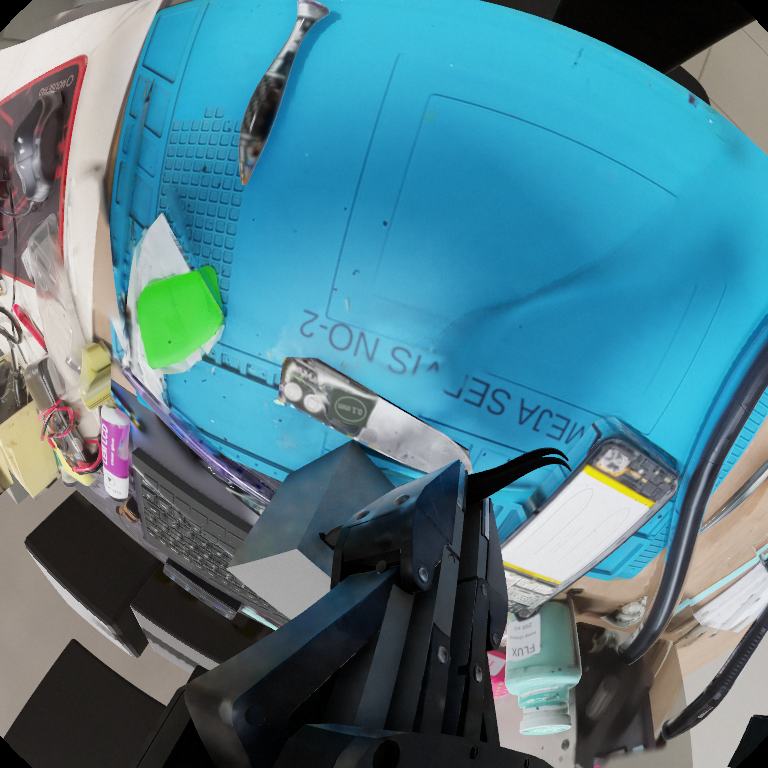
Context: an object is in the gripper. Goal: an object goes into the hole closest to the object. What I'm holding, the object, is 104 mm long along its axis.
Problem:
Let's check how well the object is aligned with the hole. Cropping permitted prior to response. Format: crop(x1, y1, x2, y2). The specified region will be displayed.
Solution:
crop(290, 480, 390, 580)
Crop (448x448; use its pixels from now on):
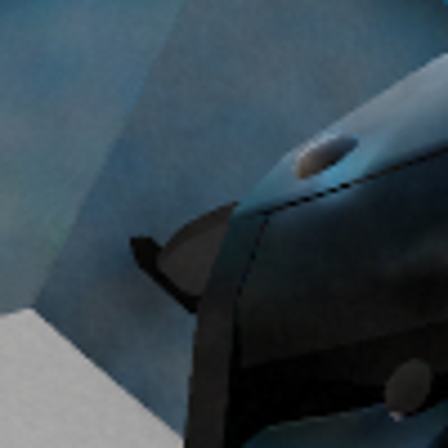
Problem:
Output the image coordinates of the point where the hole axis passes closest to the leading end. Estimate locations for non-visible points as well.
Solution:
(187, 271)
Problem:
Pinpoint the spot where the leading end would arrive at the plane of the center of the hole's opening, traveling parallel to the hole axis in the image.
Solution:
(160, 277)
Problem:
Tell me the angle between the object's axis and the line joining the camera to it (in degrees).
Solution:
46°
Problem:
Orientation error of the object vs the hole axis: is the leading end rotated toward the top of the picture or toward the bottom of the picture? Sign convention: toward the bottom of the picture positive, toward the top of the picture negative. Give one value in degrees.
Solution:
-1
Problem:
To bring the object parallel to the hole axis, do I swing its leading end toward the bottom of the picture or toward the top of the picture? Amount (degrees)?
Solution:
Down, 1°
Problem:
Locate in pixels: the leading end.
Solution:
(175, 272)
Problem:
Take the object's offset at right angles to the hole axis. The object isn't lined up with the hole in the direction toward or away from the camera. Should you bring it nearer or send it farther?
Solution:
Farther
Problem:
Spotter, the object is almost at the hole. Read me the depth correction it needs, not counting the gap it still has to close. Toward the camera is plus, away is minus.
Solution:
-1.7 mm
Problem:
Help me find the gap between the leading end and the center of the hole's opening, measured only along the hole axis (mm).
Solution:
2.3 mm
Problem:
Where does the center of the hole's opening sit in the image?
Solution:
(171, 276)
